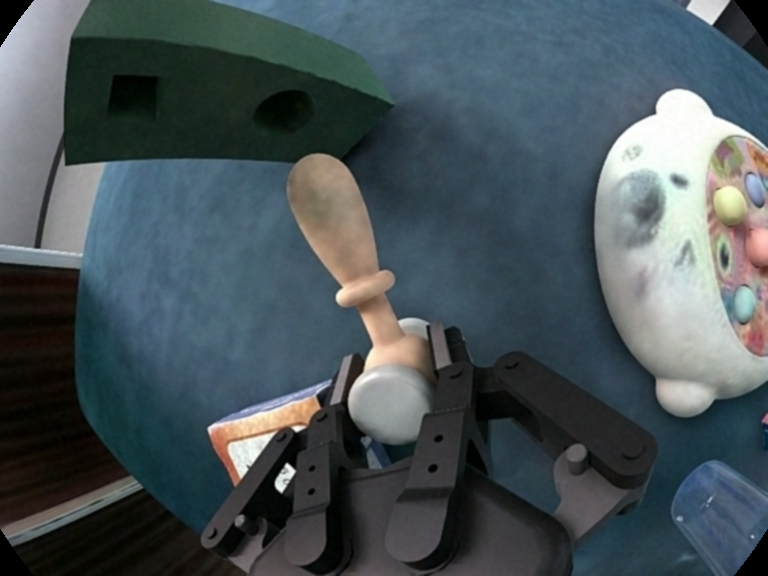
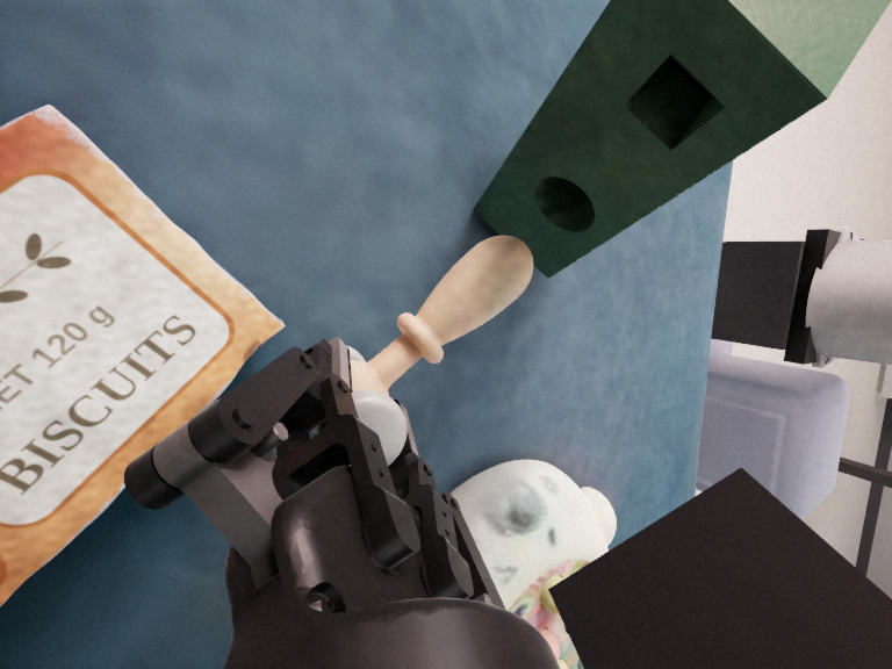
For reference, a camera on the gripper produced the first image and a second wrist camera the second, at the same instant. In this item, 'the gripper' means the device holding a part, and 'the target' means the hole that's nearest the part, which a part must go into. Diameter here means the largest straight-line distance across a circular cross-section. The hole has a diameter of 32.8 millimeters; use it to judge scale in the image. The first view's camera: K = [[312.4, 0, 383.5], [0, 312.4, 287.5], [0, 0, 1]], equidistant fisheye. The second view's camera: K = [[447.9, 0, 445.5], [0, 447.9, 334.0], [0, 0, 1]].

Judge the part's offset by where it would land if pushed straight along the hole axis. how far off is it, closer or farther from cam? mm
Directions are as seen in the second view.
farther, 4.5 mm

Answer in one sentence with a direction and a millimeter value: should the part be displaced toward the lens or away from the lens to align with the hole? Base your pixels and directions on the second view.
It should be displaced 4.5 mm toward the lens.

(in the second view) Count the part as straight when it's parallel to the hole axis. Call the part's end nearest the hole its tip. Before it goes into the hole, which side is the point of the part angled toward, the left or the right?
It's angled toward the right.

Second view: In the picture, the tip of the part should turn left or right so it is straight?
left

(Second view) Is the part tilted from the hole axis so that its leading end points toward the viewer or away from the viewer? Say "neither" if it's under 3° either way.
toward

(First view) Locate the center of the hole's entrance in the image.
(284, 114)

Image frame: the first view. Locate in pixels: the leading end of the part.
(307, 158)

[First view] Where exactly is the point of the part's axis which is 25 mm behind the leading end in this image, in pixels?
(327, 204)

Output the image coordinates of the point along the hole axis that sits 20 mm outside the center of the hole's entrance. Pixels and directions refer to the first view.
(295, 142)

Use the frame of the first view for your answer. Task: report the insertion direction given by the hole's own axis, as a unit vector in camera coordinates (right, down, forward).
[-0.41, -0.90, 0.12]

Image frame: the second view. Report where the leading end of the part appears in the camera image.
(525, 246)

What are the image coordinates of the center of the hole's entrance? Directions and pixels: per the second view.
(563, 205)

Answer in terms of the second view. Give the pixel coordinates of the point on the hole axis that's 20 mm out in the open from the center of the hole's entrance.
(540, 233)

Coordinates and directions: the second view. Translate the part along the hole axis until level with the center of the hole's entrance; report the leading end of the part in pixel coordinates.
(557, 208)

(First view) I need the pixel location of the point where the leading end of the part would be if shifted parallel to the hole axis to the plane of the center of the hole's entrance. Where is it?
(290, 118)

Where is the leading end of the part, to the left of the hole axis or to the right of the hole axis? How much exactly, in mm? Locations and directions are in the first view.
2.3 mm right

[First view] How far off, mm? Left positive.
-2.3 mm

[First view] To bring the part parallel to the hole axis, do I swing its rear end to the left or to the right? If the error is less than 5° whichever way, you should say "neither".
neither

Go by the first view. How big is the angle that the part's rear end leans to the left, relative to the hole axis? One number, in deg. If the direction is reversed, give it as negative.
-1
